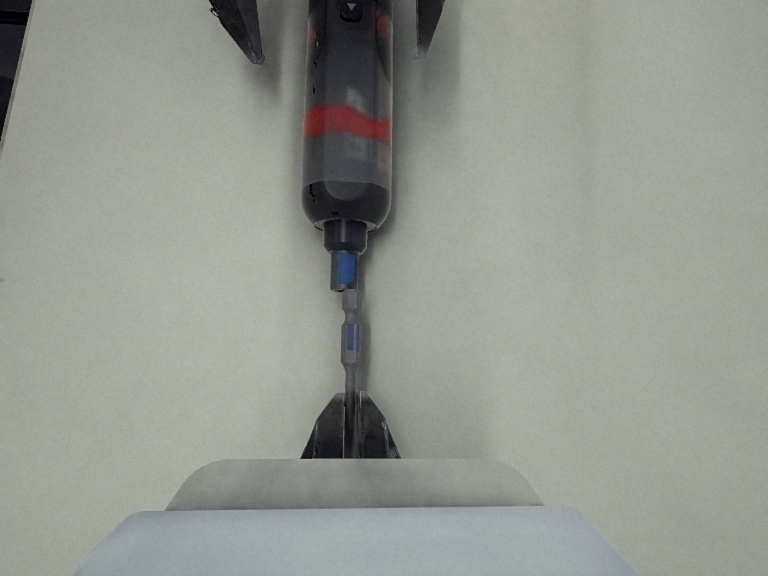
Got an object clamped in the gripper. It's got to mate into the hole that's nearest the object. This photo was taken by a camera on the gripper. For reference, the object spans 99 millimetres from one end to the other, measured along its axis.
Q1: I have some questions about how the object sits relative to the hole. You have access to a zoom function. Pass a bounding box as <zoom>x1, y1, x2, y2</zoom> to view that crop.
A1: <zoom>270, 260, 390, 380</zoom>
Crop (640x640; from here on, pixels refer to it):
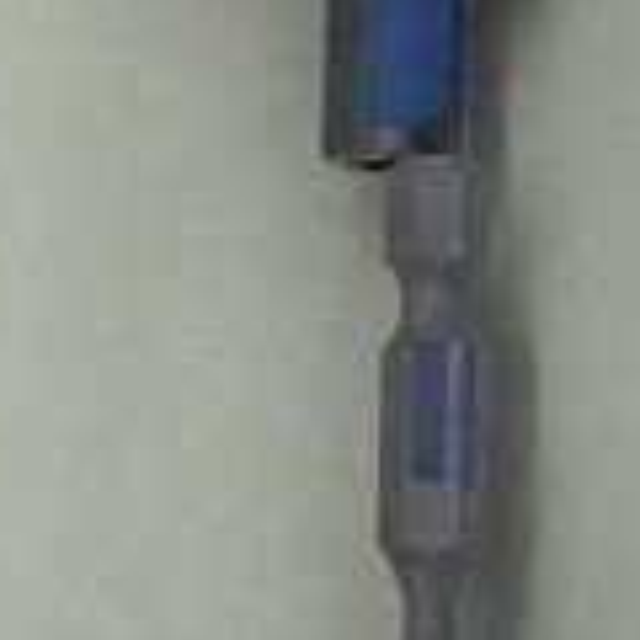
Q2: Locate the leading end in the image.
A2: (439, 160)
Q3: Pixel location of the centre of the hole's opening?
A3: (394, 166)
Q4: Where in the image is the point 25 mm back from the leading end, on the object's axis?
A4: (431, 538)
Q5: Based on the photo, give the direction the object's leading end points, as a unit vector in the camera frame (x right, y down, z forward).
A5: [0.01, -0.98, 0.18]
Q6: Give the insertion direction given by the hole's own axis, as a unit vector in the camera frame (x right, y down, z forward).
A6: [0.01, -0.99, 0.12]
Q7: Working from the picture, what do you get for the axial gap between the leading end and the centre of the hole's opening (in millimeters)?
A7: 0.4 mm
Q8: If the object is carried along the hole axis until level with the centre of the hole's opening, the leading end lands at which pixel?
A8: (439, 155)
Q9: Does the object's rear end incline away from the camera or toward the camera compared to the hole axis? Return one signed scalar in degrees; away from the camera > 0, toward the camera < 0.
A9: -4
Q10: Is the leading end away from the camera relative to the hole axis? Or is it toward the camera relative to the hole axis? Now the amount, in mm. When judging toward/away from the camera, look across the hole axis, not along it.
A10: Can't tell exactly from this view: probably between 9.0 mm toward and 5.0 mm away. I'd look again from closer, or from another side.
